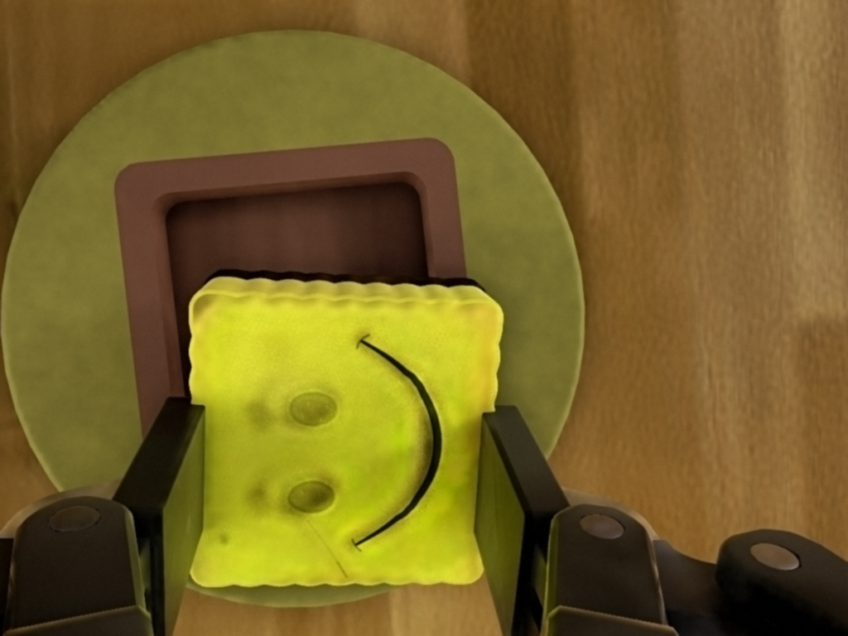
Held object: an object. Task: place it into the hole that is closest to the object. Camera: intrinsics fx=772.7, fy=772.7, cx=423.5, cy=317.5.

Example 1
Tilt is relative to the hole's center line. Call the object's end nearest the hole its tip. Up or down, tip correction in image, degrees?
Down 11°

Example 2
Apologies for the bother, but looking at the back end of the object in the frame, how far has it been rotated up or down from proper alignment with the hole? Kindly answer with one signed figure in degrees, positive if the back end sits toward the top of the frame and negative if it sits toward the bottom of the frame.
-11°

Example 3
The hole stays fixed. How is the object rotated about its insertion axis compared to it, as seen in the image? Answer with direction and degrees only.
clockwise 8 degrees

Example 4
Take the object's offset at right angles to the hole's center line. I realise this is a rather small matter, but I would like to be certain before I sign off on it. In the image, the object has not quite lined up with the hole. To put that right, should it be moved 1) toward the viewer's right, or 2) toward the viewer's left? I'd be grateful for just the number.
2

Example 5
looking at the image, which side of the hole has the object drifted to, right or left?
right

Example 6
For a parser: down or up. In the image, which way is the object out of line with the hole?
down

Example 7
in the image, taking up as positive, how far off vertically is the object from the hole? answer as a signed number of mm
-16.8 mm

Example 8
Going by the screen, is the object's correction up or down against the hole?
The correction is up on the screen.
